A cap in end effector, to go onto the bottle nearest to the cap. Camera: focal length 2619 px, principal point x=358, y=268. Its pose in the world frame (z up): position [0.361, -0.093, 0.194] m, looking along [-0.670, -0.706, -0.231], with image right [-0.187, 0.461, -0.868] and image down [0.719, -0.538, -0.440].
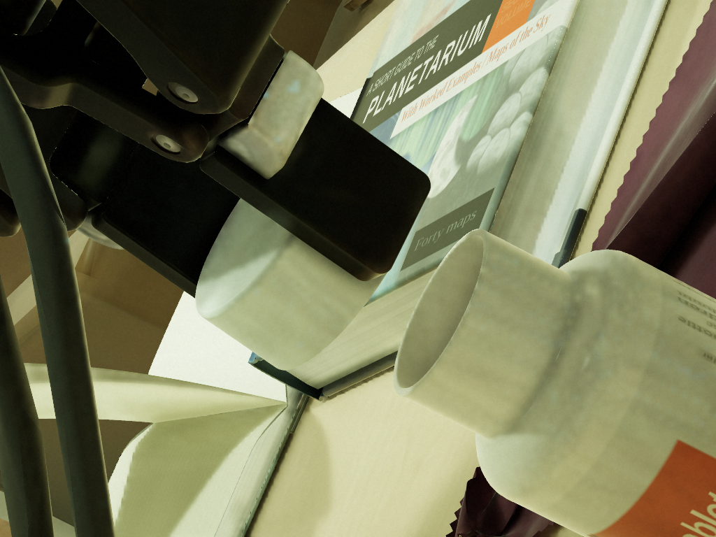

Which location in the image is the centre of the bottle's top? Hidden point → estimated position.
x=439, y=310
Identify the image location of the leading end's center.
x=346, y=268
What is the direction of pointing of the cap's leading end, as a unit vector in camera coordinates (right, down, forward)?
[0.78, 0.54, 0.30]
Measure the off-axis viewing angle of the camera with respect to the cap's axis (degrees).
73 degrees
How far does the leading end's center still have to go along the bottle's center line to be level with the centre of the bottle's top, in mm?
18.7 mm
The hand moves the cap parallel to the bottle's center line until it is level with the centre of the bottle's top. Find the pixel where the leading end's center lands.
x=434, y=313
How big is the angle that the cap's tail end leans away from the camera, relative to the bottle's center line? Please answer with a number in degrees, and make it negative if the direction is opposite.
-4
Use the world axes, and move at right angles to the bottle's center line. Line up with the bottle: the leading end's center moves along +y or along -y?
+y
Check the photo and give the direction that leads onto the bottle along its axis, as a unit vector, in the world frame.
[0.00, 0.00, -1.00]
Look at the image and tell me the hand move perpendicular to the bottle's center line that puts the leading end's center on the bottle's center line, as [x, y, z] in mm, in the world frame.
[0.9, 2.0, 0.0]
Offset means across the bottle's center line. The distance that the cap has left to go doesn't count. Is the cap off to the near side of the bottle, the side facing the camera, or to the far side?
far
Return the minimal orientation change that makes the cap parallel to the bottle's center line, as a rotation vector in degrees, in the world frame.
[8, 2, 0]
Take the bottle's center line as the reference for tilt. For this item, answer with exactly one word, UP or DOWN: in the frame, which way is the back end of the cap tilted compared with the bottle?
UP
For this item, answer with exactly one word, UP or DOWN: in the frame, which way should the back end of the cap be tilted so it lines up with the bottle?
DOWN
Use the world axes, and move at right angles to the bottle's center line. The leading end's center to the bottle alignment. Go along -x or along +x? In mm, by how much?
+x, 0.9 mm
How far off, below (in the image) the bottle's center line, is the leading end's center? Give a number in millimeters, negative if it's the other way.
0.7
